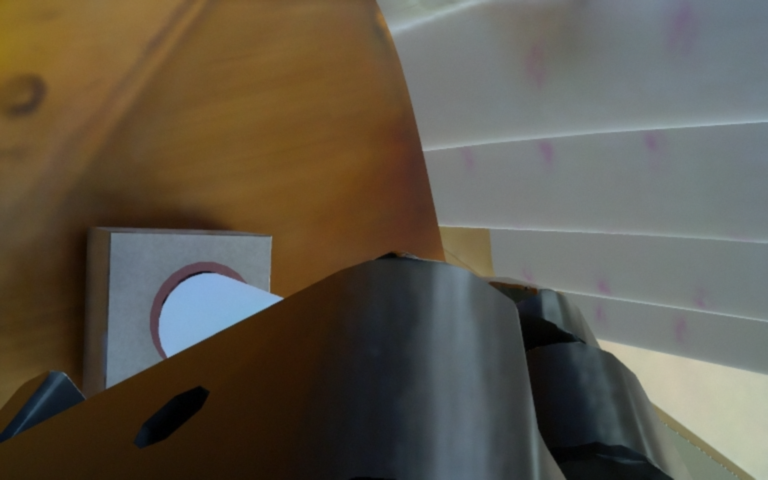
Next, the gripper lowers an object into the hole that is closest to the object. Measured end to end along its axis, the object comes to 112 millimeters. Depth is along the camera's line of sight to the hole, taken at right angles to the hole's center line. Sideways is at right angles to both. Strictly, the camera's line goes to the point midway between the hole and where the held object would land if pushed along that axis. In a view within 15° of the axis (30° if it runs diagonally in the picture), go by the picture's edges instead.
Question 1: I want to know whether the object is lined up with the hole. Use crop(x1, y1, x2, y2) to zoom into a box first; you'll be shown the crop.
crop(0, 190, 290, 480)
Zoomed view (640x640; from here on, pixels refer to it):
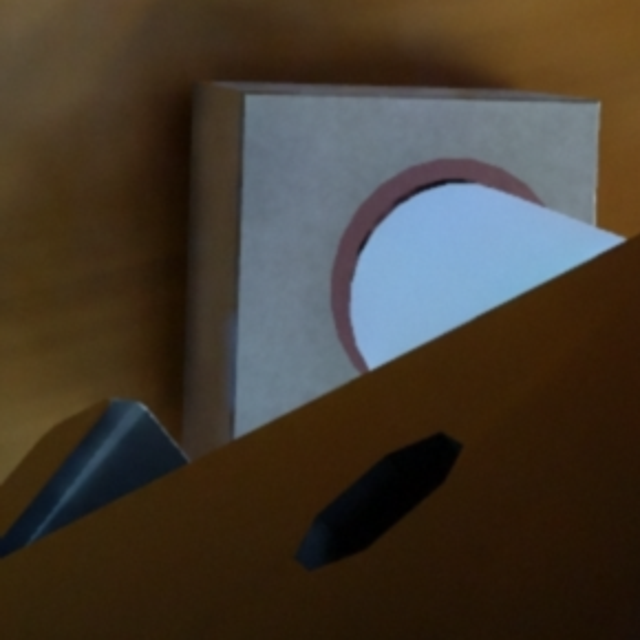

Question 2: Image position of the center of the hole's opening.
[451, 284]

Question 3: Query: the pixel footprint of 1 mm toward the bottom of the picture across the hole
8.2

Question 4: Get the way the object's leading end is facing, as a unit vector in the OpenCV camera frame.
[-0.47, -0.08, 0.88]

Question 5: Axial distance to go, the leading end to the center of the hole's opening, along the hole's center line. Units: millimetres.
28 mm

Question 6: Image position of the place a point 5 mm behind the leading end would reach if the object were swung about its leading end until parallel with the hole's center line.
[468, 301]

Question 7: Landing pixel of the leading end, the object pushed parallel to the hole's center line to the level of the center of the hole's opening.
[390, 264]

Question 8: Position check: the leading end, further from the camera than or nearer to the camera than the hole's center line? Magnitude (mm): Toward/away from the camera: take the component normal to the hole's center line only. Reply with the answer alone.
Nearer, 8 mm

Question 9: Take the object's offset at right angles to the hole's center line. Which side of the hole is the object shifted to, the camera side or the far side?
The camera side, 8 mm.

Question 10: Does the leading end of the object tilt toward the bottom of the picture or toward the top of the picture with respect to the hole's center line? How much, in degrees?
Up, 2°

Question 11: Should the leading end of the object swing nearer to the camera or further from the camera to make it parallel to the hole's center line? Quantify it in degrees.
Further, 1°
